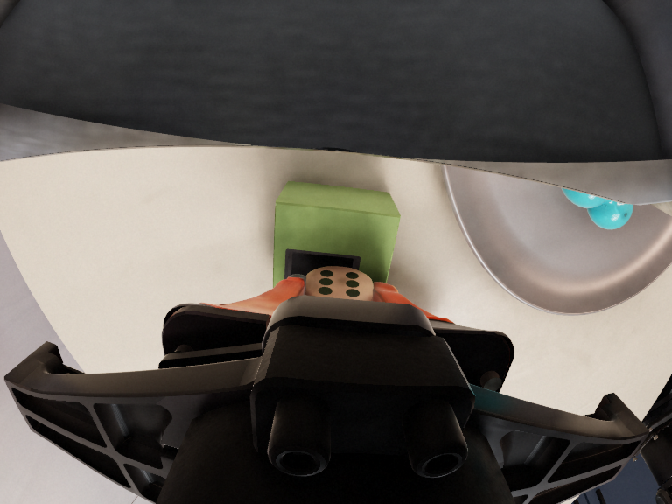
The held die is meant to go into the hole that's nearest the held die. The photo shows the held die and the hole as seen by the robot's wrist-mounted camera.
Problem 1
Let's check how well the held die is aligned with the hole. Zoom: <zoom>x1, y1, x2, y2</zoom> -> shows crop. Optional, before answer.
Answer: <zoom>280, 230, 450, 400</zoom>
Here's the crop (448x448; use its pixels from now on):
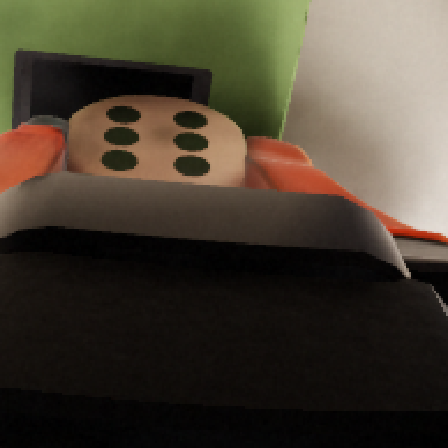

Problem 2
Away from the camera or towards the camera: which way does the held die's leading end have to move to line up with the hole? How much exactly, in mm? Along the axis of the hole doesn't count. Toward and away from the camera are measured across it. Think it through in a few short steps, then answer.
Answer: Leading end at (150, 165), hole at (105, 146)
Gap along the axis ≈ 0.4 mm
Pushed straight in, it lands at (150, 164)
Its miss has a component of 14.9 px away from the camera
Scale that way ≈ 4.86 px/mm
Offset = 14.9 / 4.86 = 3.1 mm
Answer: 3.1 mm towards
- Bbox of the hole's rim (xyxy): [15, 56, 204, 225]
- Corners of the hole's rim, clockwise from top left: (22, 56), (204, 76), (179, 225), (15, 208)
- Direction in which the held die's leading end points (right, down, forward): [0.02, -0.46, 0.89]
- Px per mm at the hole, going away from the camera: 4.9
